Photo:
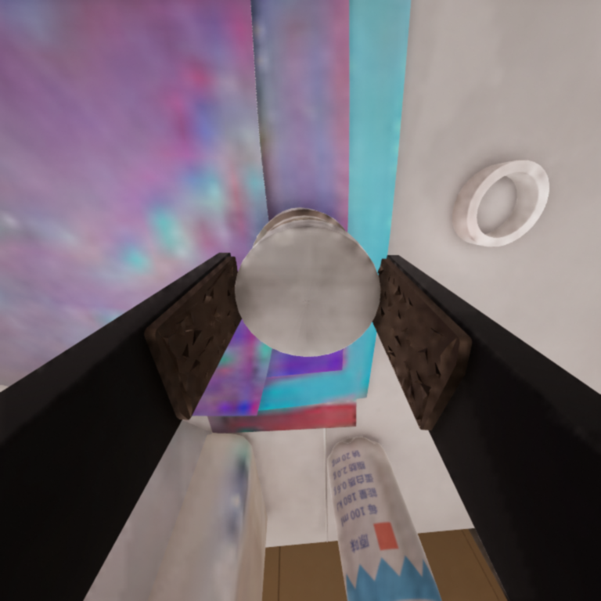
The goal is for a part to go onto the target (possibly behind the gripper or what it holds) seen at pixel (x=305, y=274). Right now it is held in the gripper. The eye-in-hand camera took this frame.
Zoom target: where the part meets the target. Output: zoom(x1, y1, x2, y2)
zoom(210, 180, 440, 410)
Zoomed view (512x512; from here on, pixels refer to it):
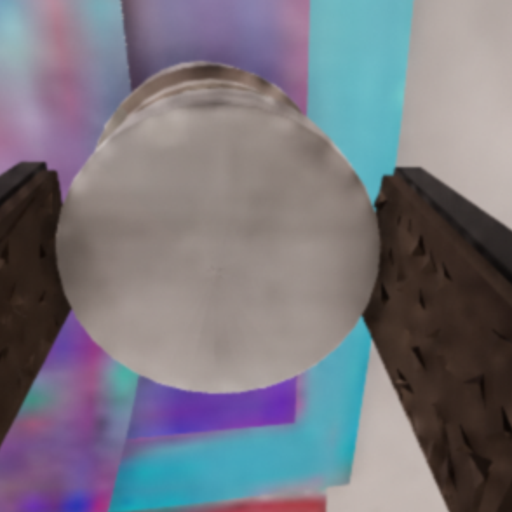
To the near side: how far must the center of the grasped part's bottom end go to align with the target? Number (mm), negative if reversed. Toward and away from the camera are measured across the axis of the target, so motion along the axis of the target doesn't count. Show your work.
Leading end at (217, 232), target at (212, 209)
Gap along the axis ≈ 6.7 mm
Pushed straight on, it lands at (214, 220)
Its miss has a component of 10.7 px to the far side
Scale that way ≈ 4.96 px/mm
Offset = 10.7 / 4.96 = 2.2 mm
Final answer: 2.2
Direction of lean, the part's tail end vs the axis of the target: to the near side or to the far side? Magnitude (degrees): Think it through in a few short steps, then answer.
Leading end at (217, 232)
10 mm back along its center line: (216, 257)
If it were straight, that would be at (221, 253)
The difference has a component of 2.7 px to the far side
At about 5.68 px/mm, that's 2.7 / 5.68 = 0.5 mm
Its tail end leans asin(0.5 / 10) = 3° that way, so its leading end points to the near side
Final answer: 3° to the far side
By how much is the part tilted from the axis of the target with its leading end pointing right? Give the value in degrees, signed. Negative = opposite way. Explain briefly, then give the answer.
Leading end at (217, 232)
10 mm back along its center line: (216, 257)
If it were straight, that would be at (221, 253)
The difference has a component of 6.5 px left
At about 6.18 px/mm, that's 6.5 / 6.18 = 1.1 mm
Its tail end leans asin(1.1 / 10) = 6° that way, so its leading end points right
Final answer: 6
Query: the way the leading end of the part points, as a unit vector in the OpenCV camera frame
[0.04, -0.47, 0.88]
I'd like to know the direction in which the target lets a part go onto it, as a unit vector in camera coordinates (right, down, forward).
[-0.05, -0.41, 0.91]
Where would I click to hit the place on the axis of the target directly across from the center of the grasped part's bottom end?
(215, 221)
